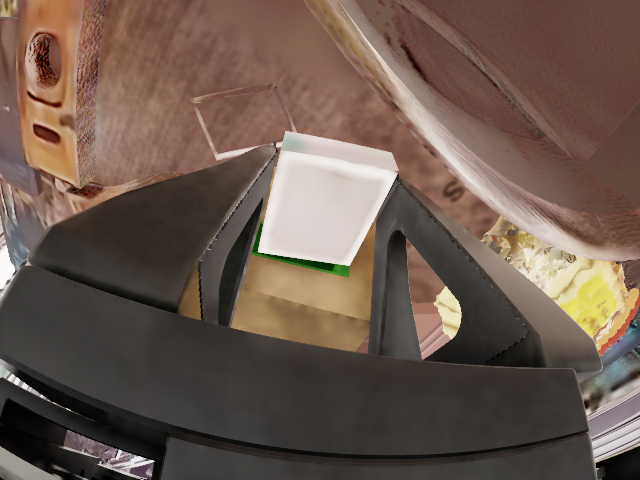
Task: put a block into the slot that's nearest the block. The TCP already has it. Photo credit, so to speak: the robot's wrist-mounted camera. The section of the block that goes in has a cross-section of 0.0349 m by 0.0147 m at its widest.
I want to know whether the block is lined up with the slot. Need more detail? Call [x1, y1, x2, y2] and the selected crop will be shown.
[170, 70, 390, 290]
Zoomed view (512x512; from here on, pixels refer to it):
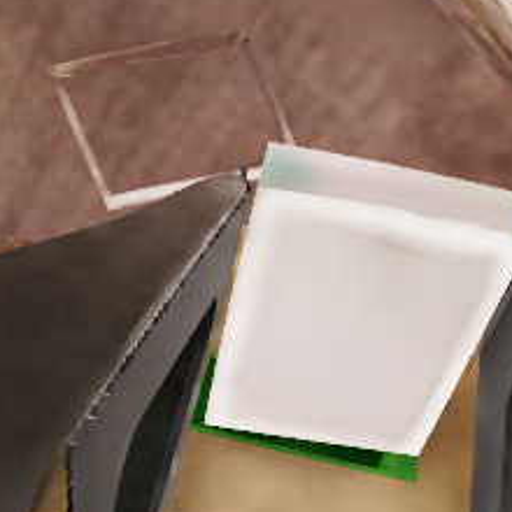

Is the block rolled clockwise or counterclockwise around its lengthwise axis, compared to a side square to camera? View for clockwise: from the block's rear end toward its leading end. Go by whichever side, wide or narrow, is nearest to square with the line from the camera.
Counterclockwise

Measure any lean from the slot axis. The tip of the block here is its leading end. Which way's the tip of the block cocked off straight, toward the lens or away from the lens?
Away

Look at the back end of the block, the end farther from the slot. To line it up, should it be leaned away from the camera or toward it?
Away

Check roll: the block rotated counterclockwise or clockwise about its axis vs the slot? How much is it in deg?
Counterclockwise, 6 deg

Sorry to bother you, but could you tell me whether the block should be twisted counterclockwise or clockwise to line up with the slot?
Clockwise

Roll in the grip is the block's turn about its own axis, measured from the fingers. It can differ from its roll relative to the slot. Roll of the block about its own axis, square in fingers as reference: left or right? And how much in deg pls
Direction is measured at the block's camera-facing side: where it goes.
Right, 1 deg
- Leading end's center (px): (314, 413)
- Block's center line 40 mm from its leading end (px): (389, 208)
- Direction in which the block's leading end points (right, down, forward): [-0.27, 0.68, 0.68]
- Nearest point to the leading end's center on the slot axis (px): (295, 406)
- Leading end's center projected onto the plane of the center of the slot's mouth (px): (311, 422)
